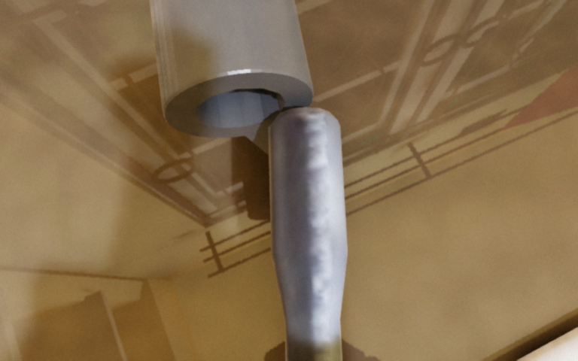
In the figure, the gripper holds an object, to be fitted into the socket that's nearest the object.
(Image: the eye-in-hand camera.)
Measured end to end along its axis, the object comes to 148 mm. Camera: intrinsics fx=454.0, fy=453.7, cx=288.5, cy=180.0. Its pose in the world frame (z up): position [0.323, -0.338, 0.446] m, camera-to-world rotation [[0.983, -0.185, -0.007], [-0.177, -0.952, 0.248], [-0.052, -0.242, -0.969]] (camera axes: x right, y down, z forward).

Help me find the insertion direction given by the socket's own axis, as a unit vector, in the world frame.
[0.00, 1.00, 0.00]

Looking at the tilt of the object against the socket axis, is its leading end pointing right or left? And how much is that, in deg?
Right, 8°

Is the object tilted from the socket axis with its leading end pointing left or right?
Right

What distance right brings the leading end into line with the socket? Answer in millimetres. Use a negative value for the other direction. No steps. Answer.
-14.3

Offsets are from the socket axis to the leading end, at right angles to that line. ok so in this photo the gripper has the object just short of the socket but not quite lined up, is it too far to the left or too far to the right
too far to the right

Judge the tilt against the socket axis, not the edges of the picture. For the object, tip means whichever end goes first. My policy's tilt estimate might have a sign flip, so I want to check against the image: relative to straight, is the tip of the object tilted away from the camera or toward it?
The tip is tilted toward the camera.

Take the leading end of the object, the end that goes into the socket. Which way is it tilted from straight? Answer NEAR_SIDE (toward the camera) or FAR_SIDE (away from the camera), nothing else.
NEAR_SIDE

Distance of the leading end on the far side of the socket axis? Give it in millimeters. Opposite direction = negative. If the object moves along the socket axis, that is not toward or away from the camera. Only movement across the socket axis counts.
2.3

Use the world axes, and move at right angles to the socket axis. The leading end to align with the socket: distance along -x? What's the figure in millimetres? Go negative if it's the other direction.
14.2
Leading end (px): x=303, y=116
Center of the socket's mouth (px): x=240, y=109
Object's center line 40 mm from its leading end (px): x=312, y=290
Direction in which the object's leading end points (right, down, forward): [-0.04, -0.98, 0.21]
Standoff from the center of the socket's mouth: 3.6 mm
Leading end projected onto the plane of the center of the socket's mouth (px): x=300, y=102
